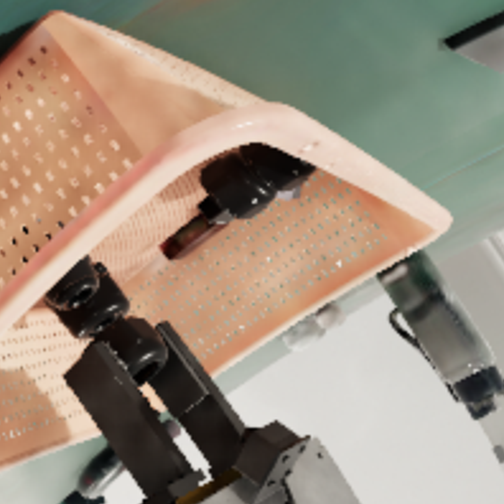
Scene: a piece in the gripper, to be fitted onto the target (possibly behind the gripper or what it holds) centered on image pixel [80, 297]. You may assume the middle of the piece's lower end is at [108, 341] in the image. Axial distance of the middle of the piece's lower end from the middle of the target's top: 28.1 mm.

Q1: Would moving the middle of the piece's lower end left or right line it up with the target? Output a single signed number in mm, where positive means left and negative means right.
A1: -2.5
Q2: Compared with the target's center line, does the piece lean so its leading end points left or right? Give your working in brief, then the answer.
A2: Leading end at [108, 341]
20 mm back along its center line: [134, 367]
If it were straight, that would be at [130, 371]
The difference has a component of 5.0 px right
At about 2.03 px/mm, that's 5.0 / 2.03 = 2.5 mm
Its tail end leans asin(2.5 / 20) = 7° that way, so its leading end points left
Answer: Left
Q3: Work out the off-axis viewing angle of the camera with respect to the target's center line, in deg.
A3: 72
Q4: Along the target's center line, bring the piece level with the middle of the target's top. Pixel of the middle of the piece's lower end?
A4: [77, 301]
